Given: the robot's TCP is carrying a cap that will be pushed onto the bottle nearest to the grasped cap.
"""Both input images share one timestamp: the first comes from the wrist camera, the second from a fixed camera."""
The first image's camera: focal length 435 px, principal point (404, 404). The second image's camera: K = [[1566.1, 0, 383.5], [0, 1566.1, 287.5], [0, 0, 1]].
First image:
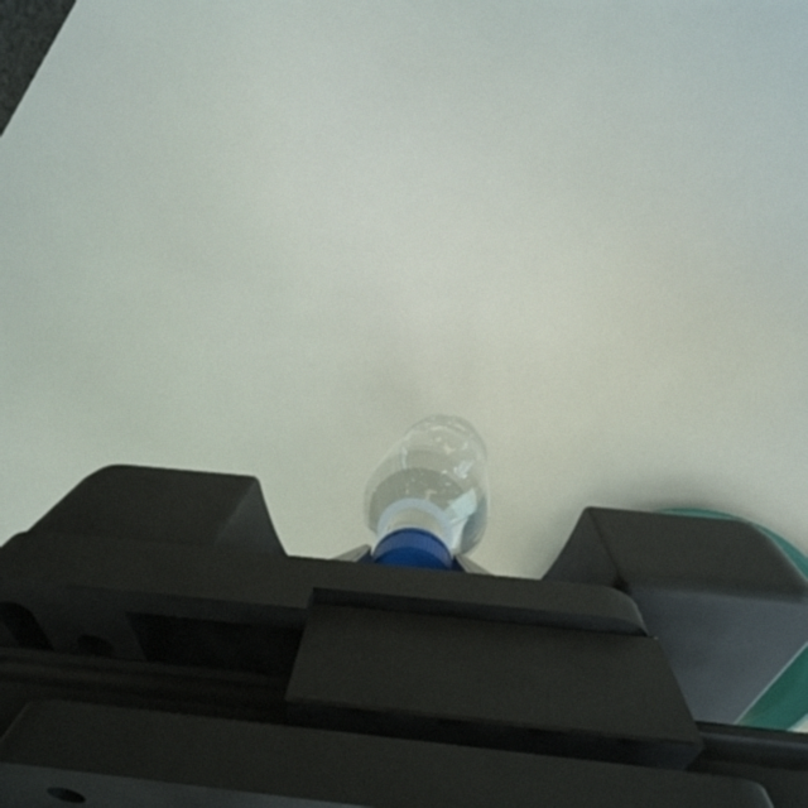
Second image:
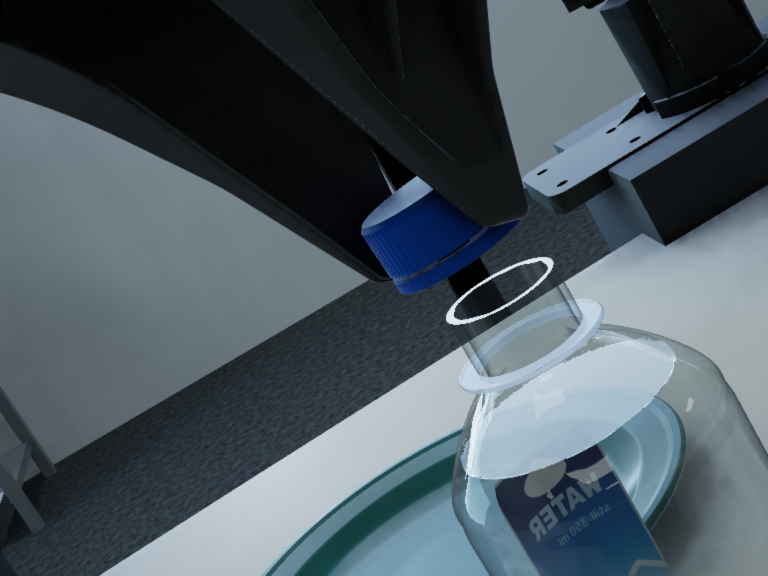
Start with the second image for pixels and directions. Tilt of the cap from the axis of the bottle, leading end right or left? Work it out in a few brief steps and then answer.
Leading end at (464, 248)
10 mm back along its center line: (435, 207)
If it were straight, that would be at (439, 205)
The difference has a component of 4.4 px left
At about 5.16 px/mm, that's 4.4 / 5.16 = 0.9 mm
Its rear end leans asin(0.9 / 10) = 5° that way, so its leading end points right
Answer: right
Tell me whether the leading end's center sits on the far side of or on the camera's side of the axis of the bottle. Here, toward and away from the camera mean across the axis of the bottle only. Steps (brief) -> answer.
The second image: leading end at (464, 248), bottle at (499, 290)
The first image: leading end at (412, 566), bottle at (409, 549)
Let g be the gap along the axis, d the offset away from the second image's camera, and s the offset to the right in the second image
s ≈ -1.9 mm
In the second image it looks 10.4 mm out along the axis: 0.96 g + 0.28 d = 10.4
In the first image it looks 2.9 mm across the axis (right is positive): 0.82 d - 0.57 s = 2.9
Solving: g = 10.2 mm, d = 2.2 mm
Answer: far side
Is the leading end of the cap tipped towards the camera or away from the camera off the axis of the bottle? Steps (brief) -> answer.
If it were straight, the cap would be seen about 76° from end-on
It's seen about 79° from end-on
Its rear end leans 79 - 76 = 3° away from the camera, so its leading end points towards the camera
Answer: towards
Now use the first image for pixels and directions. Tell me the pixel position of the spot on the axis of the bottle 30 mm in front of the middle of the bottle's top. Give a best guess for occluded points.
(392, 595)
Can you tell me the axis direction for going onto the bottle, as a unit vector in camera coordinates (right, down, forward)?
[0.19, -0.17, 0.97]
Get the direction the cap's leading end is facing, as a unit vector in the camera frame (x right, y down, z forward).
[0.09, -0.17, 0.98]
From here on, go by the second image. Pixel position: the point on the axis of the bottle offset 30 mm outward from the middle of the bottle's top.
(424, 159)
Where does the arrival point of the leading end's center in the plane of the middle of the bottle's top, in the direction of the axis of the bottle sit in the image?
(489, 292)
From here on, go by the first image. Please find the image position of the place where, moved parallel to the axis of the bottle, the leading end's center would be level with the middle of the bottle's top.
(416, 552)
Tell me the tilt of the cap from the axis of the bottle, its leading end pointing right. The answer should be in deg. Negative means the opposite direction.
-5
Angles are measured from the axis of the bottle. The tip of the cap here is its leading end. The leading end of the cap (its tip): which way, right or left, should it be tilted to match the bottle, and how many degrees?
Right, 5°
